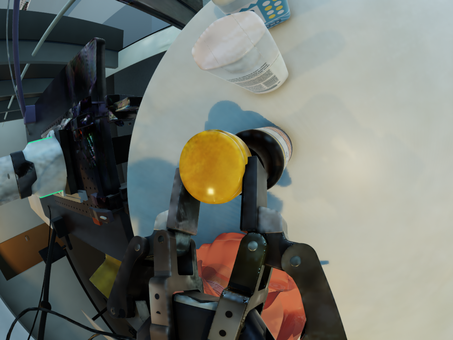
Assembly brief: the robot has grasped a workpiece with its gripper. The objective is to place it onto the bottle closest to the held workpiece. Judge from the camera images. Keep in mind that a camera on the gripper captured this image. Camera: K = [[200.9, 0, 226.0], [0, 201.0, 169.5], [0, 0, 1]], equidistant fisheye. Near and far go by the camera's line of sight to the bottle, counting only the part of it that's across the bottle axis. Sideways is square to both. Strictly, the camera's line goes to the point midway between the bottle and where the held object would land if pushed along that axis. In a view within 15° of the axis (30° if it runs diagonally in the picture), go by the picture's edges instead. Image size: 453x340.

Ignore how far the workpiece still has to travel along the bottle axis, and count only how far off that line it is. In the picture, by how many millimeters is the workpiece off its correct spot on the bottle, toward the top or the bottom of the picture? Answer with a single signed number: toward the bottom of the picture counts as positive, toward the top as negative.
-8 mm
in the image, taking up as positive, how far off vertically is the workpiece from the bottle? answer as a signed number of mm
+8 mm
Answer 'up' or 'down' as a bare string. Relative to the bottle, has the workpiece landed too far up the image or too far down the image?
up
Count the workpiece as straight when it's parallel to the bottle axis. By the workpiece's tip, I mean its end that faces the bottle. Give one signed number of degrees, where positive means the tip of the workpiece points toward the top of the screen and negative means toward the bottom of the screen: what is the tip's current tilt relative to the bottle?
-8
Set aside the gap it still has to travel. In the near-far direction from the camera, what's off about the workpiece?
It's too far from the camera.
